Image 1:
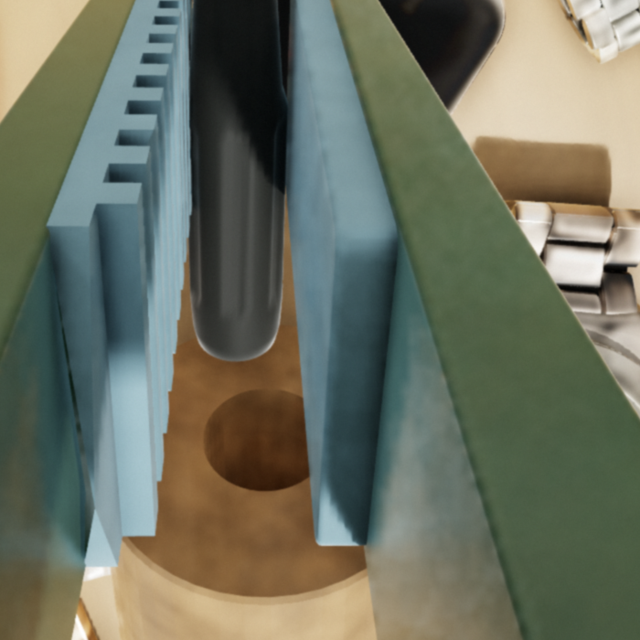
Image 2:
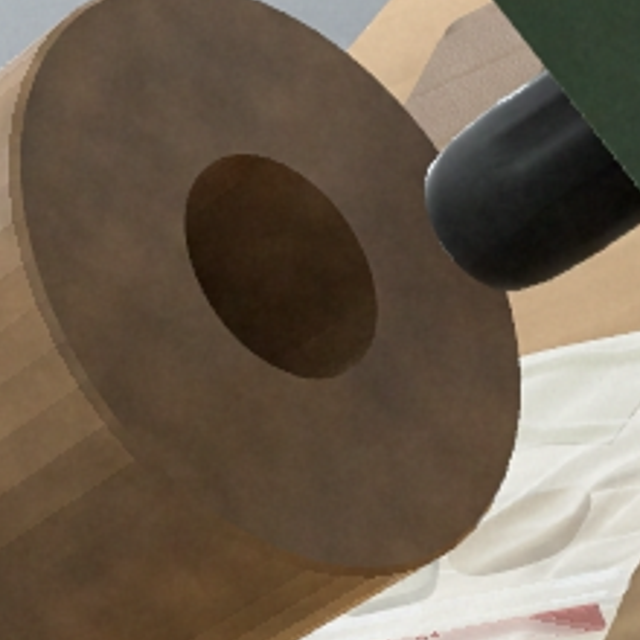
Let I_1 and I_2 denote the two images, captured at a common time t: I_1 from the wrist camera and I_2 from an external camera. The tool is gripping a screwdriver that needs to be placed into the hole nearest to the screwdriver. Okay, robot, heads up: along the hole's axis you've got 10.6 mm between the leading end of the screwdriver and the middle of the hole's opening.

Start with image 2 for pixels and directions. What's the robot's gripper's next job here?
Move the screwdriver 0.45 cm up in the image and 0.37 cm closer to the camera. Then push it straight in.
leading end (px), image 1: (236, 338)
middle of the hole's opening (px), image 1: (265, 436)
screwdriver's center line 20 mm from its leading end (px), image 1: (235, 195)
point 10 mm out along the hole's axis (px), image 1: (265, 372)
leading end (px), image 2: (474, 228)
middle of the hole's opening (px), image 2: (282, 265)
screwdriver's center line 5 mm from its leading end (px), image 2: (530, 189)
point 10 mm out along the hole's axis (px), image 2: (392, 189)
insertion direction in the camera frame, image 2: [-0.66, 0.48, 0.58]
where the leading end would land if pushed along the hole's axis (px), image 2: (357, 305)
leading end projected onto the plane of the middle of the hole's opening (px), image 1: (238, 405)

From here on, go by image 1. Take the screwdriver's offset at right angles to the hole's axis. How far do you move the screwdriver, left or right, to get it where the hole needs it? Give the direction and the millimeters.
3.2 mm right
